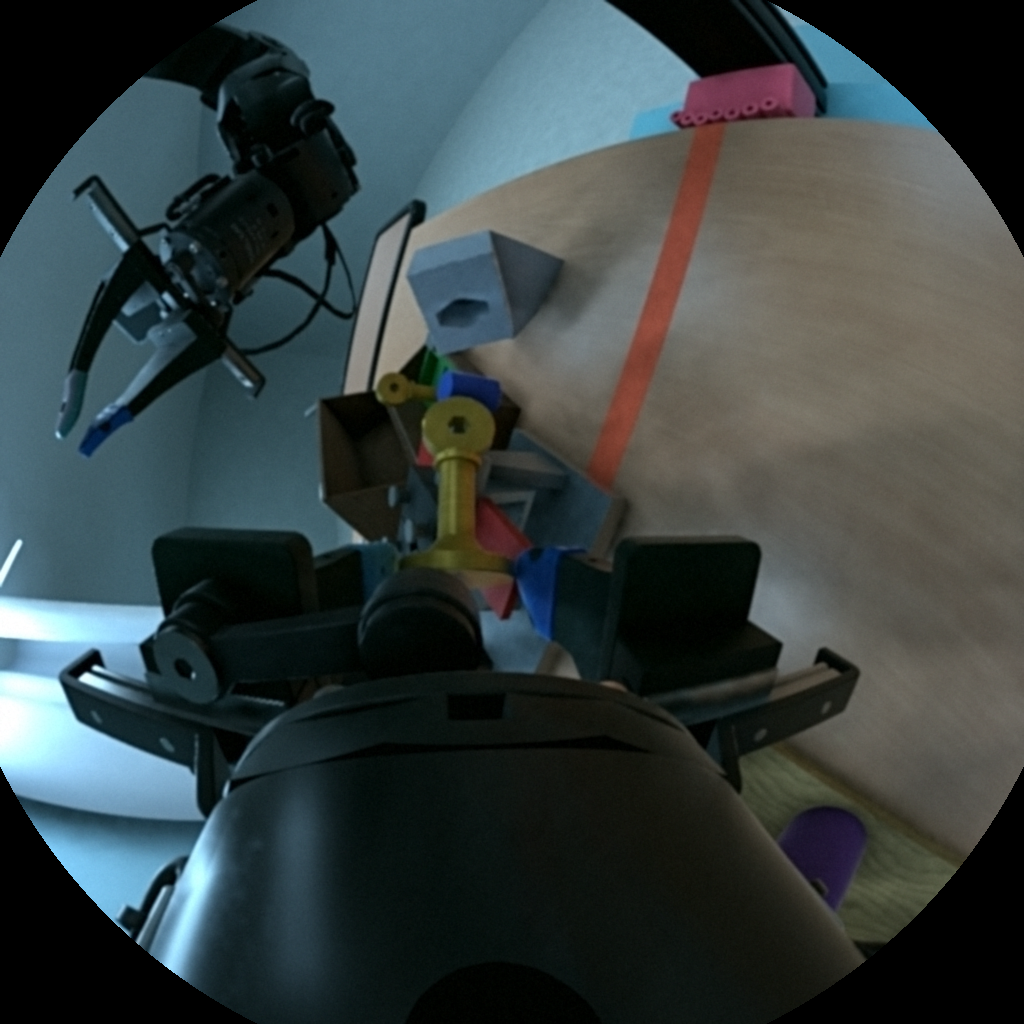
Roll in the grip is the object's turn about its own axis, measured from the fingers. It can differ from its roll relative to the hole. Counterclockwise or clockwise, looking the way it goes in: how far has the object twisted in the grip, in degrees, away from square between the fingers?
clockwise, 3 degrees

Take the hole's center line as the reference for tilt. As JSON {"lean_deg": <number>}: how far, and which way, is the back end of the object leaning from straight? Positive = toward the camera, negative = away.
{"lean_deg": -13}

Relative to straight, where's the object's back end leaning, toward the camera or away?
It's leaning away from the camera.

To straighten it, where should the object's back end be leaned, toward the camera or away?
It should be leaned toward the camera.
